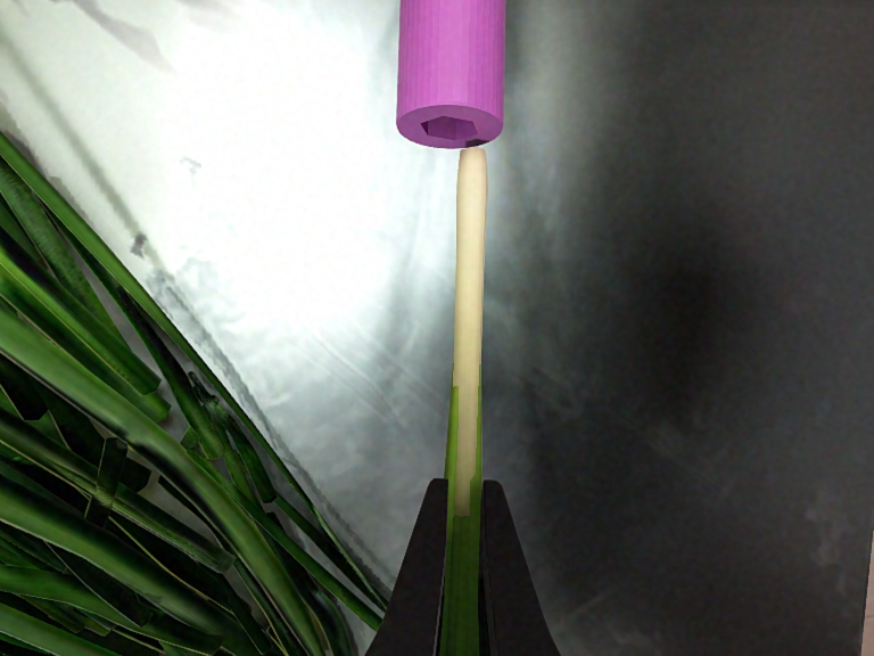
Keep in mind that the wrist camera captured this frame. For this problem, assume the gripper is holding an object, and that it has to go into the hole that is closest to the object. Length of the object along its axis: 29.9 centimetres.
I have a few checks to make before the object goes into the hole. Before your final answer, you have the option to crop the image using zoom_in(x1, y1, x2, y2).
zoom_in(330, 60, 580, 310)
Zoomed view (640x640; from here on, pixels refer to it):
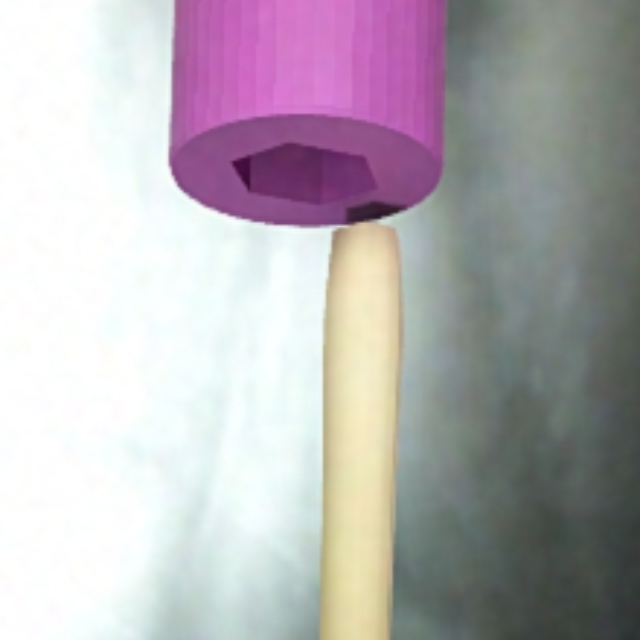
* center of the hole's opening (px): [305, 175]
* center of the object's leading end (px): [366, 221]
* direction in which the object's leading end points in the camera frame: [0.03, -1.00, 0.09]
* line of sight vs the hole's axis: 67°
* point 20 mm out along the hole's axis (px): [299, 420]
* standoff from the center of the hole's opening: 1.8 mm
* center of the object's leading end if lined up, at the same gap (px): [305, 197]
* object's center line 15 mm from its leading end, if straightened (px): [363, 398]
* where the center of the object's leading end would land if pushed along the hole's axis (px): [367, 200]
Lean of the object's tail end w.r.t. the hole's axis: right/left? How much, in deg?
0°
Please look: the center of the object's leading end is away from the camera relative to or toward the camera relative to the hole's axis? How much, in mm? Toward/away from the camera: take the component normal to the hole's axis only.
4.8 mm away
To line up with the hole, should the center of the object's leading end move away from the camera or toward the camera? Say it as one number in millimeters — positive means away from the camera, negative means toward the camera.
-4.8
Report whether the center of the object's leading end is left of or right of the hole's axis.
right
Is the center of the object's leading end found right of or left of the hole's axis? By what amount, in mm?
5.1 mm right
